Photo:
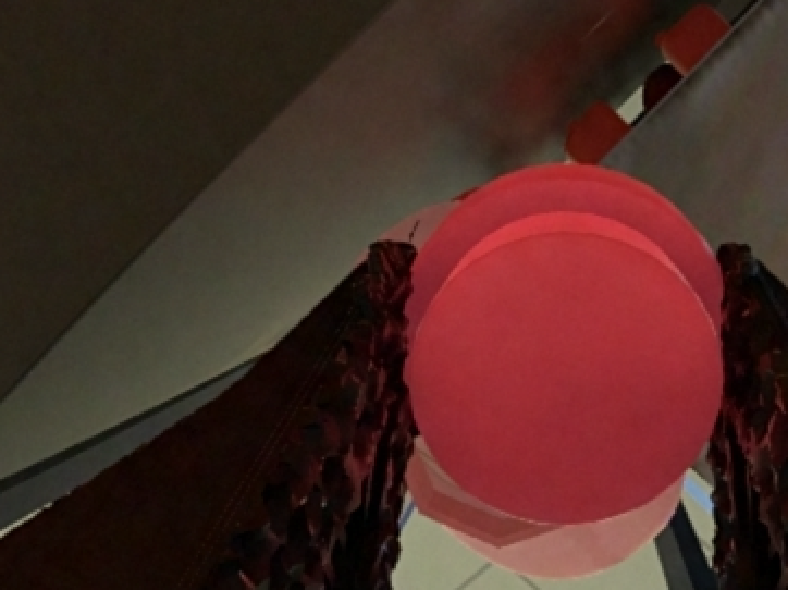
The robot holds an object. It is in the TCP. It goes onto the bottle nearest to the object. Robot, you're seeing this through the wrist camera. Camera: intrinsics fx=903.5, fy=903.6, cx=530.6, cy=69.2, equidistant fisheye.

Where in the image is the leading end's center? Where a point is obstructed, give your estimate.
(565, 319)

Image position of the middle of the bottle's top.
(500, 443)

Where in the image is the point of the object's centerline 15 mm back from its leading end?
(565, 353)

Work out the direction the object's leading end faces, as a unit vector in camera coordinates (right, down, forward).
[0.03, 0.05, 1.00]

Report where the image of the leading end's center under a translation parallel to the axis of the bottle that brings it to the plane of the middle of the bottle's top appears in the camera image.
(563, 305)

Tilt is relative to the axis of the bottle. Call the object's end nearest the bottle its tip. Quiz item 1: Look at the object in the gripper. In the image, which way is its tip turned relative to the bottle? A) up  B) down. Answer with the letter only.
A

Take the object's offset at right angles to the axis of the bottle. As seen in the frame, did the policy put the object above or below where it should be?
Above

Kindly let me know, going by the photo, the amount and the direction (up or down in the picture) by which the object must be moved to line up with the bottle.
Down, 19 mm

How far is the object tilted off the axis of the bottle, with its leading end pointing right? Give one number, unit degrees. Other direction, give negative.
0
